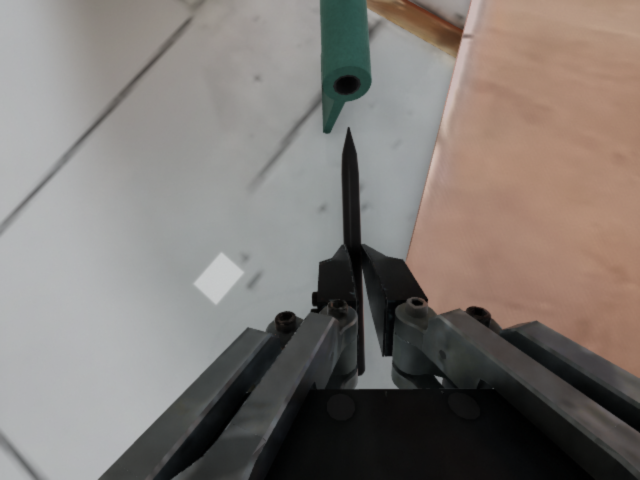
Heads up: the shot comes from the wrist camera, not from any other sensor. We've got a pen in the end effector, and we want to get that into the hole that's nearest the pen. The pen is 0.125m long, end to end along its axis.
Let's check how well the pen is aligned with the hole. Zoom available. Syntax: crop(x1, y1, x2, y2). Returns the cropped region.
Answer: crop(270, 50, 410, 190)
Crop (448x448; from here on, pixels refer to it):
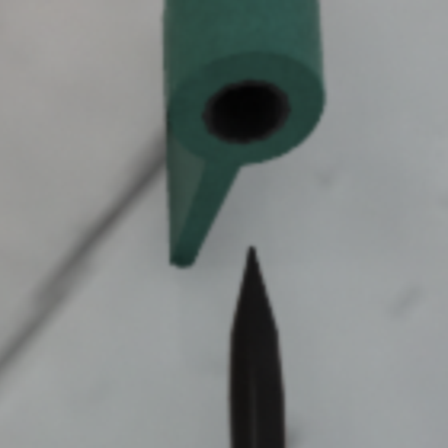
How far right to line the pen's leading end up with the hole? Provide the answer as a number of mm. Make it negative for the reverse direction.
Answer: 0.2
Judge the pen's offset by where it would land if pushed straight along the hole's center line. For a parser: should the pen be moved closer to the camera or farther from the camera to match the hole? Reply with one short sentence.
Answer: It should be moved closer to the camera.
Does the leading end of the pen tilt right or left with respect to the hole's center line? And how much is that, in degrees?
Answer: right, 1 degree
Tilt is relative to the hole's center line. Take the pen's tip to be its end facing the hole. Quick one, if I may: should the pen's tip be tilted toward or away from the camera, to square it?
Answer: Away
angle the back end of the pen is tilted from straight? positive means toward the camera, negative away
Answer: -9°
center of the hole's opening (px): [246, 113]
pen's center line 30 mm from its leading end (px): [257, 434]
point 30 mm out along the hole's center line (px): [254, 284]
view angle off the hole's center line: 51 degrees
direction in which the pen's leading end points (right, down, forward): [-0.03, -1.00, 0.01]
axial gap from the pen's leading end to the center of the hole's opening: 22.6 mm
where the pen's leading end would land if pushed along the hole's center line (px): [245, 121]
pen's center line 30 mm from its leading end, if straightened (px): [260, 426]
